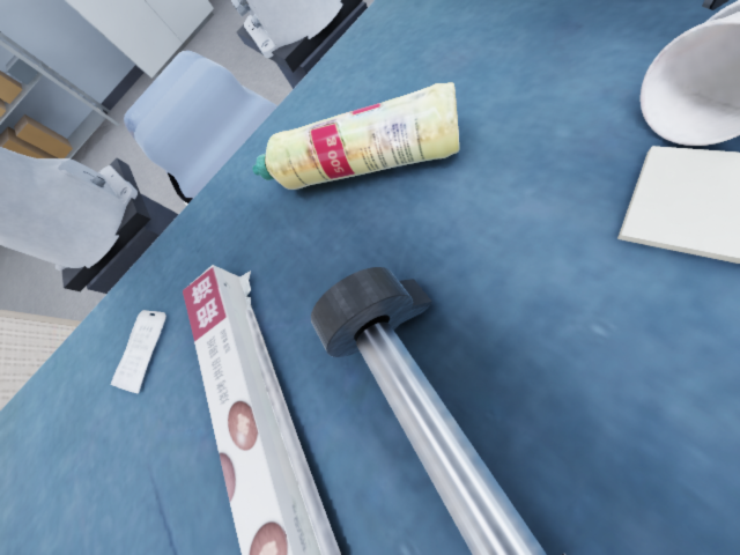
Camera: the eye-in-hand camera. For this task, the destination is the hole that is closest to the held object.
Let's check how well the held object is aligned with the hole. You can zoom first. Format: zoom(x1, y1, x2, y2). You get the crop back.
zoom(310, 300, 490, 480)
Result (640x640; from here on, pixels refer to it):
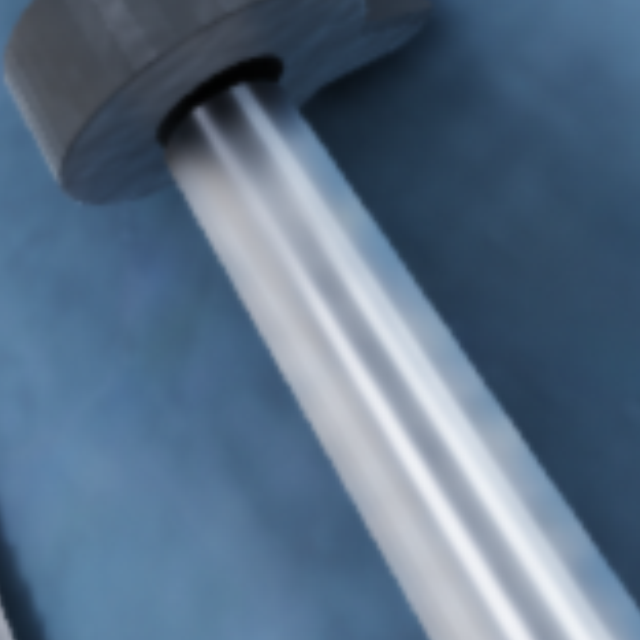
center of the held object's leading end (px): (225,126)
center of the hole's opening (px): (221,102)
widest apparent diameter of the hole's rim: 149 px
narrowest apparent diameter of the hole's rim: 50 px
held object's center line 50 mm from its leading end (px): (363,349)
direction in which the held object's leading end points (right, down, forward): [-0.47, -0.65, 0.60]
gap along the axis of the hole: 3.9 mm
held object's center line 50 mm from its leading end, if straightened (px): (369,354)

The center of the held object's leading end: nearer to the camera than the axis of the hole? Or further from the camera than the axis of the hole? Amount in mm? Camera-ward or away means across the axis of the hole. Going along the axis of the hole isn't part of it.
Can't tell exactly from this view: probably between 0.0 mm and 11.0 mm further. A closer look or another angle would help.

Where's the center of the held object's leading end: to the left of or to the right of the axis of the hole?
left

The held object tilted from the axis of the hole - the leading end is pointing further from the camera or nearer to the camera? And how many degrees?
further, 8°

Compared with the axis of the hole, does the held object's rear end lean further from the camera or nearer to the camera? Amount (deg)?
nearer, 8°
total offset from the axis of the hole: 3.2 mm
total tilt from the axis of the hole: 8°
